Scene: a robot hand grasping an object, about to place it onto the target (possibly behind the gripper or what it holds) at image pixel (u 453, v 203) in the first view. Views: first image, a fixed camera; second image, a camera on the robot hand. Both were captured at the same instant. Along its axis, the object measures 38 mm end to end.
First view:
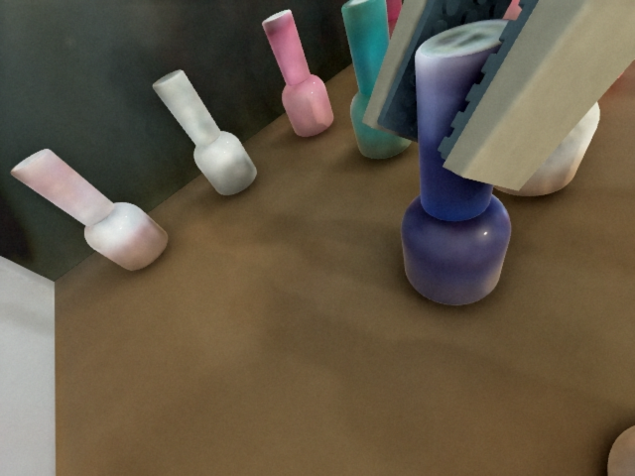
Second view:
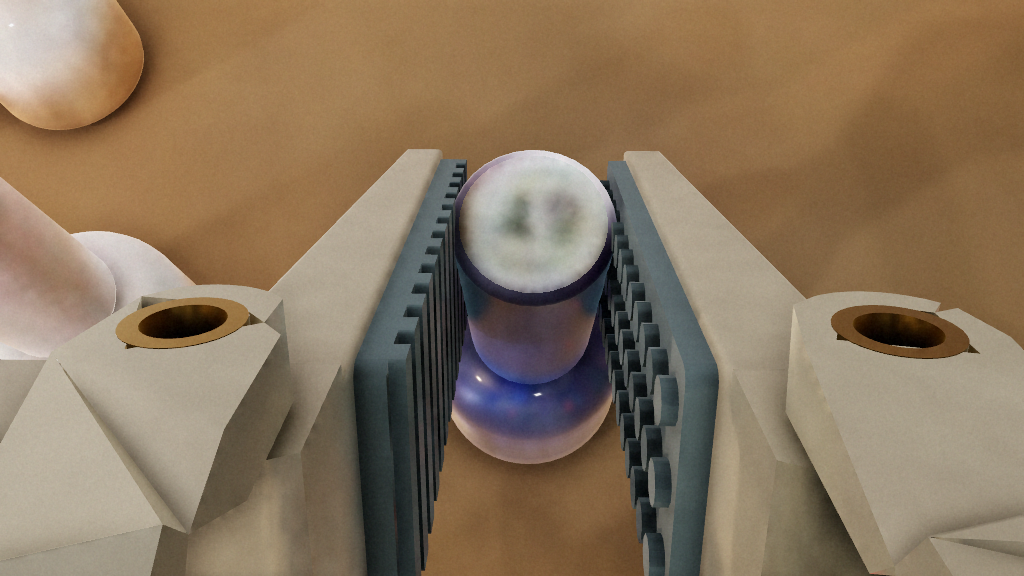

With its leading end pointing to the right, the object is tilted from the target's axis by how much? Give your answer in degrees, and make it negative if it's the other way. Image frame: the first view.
-1
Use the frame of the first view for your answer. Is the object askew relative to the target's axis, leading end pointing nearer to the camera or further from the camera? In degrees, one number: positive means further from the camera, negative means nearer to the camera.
-1
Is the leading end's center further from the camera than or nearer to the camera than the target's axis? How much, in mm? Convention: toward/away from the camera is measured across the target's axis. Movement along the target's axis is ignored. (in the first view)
further, 0.6 mm
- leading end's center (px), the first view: [453, 200]
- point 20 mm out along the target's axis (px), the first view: [457, 138]
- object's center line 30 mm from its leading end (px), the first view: [463, 84]
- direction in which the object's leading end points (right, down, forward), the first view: [0.30, 0.63, 0.71]
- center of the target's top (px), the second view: [528, 325]
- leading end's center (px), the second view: [530, 327]
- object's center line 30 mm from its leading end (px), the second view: [532, 250]
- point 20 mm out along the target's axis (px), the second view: [528, 275]
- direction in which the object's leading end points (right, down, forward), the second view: [0.01, 0.32, 0.95]
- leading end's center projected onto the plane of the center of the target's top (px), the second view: [530, 329]
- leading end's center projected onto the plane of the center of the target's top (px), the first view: [453, 202]
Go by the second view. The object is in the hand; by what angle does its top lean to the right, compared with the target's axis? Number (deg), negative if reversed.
0
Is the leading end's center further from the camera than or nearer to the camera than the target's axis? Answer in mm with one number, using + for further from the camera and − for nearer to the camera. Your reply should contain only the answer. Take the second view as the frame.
-0.5
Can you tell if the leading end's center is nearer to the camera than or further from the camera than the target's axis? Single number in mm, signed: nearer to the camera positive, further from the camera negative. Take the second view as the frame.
0.5
